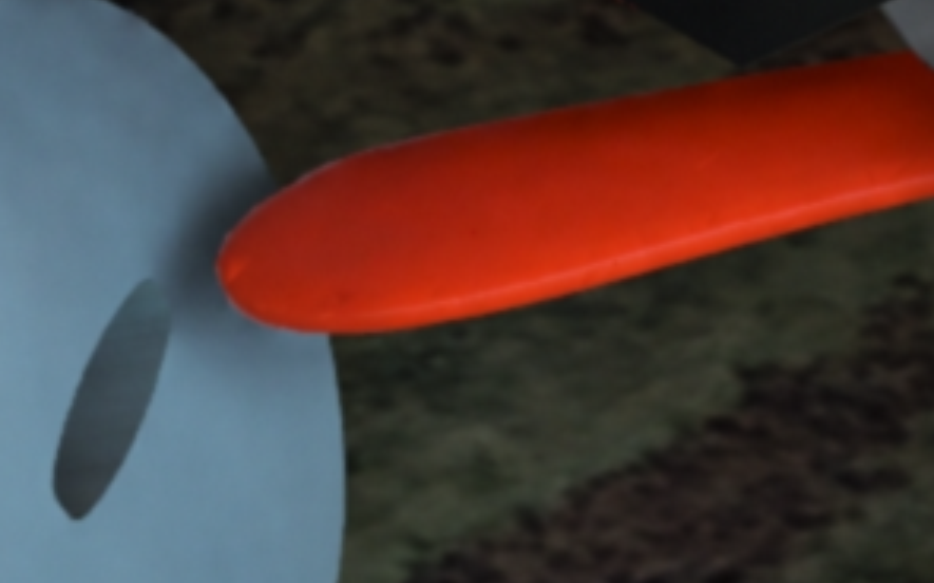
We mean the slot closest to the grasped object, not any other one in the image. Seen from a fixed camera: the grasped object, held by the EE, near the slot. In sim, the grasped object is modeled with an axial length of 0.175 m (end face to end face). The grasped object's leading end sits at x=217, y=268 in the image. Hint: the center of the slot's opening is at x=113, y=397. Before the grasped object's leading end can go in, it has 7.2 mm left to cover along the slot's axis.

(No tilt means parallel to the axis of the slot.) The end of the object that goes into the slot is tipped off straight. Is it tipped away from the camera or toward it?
toward
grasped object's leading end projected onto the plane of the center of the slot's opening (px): x=138, y=284
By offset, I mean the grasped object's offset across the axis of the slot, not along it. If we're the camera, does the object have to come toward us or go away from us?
toward us
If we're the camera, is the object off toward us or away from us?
away from us
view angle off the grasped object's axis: 74.0°
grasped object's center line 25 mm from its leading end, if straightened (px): x=502, y=211
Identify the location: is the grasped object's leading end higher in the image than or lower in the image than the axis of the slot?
higher
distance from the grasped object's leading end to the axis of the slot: 10 mm
